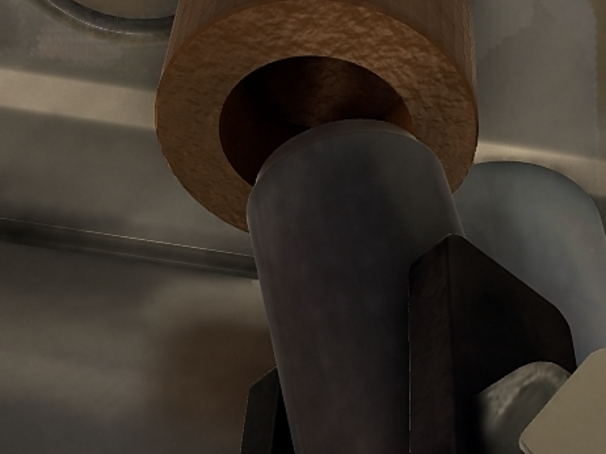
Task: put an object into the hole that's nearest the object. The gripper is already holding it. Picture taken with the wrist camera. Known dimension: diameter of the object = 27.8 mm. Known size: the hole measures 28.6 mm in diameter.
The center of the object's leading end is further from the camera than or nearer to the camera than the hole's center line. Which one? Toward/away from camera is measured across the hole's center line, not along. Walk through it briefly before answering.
Leading end at (340, 176), hole at (316, 136)
Gap along the axis ≈ 10.6 mm
Pushed straight in, it lands at (343, 127)
Its miss has a component of 11.3 px nearer to the camera
Scale that way ≈ 5.34 px/mm
Offset = 11.3 / 5.34 = 2.1 mm
So: Nearer
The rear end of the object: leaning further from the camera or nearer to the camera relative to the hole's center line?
Further
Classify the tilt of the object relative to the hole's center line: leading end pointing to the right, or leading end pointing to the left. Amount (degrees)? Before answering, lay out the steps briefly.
Leading end at (340, 176)
30 mm back along its center line: (389, 361)
If it were straight, that would be at (329, 341)
The difference has a component of 62.1 px to the right
At about 8.07 px/mm, that's 62.1 / 8.07 = 7.7 mm
Its rear end leans asin(7.7 / 30) = 15° that way, so its leading end points to the left
So: Left, 15°
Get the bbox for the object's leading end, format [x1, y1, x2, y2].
[251, 115, 426, 230]
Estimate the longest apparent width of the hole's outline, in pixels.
195 px
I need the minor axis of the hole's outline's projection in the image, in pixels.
151 px
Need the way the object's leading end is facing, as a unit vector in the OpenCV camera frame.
[-0.21, -0.83, 0.51]
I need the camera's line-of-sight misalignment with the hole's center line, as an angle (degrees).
40°
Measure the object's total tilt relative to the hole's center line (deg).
17°
